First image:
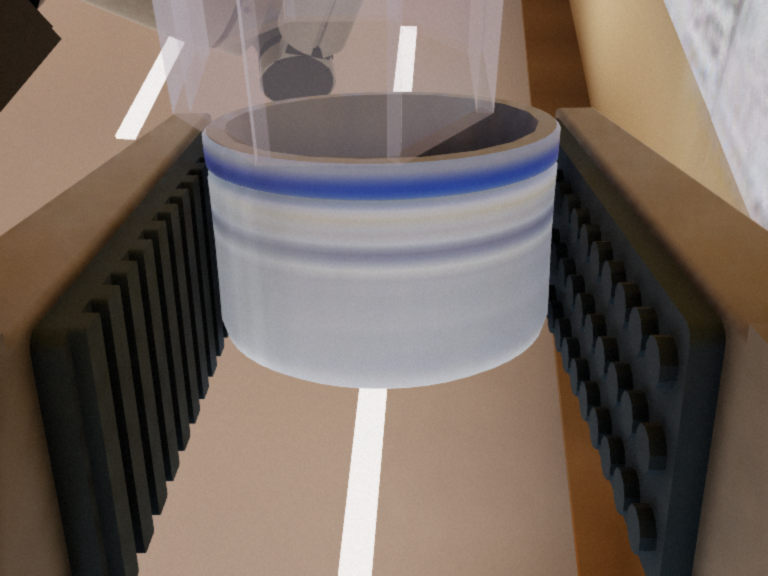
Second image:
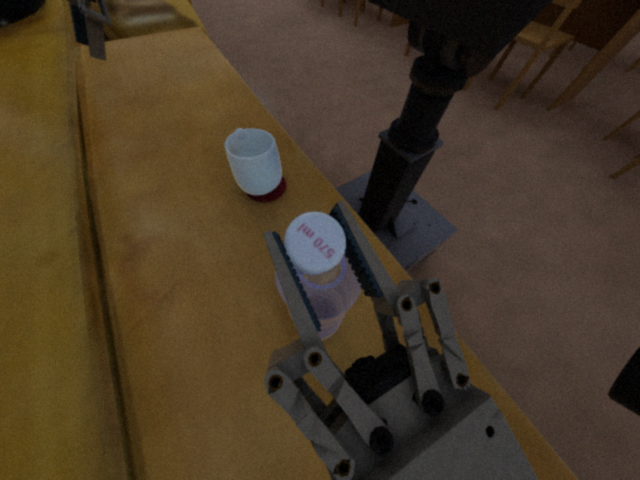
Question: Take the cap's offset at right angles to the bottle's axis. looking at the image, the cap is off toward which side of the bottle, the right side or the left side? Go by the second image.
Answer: the left side
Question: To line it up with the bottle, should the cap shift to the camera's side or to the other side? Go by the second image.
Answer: the camera's side
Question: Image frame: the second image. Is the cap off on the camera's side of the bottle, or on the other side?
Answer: the other side
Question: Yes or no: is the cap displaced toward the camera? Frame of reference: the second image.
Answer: No
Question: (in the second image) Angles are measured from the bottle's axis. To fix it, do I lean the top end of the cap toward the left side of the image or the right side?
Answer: Left side
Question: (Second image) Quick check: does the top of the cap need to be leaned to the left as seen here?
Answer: Yes.
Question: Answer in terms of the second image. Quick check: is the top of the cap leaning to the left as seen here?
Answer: No.
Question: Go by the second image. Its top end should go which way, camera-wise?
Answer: Away from the camera.
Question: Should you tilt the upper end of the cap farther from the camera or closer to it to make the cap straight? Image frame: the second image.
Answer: farther
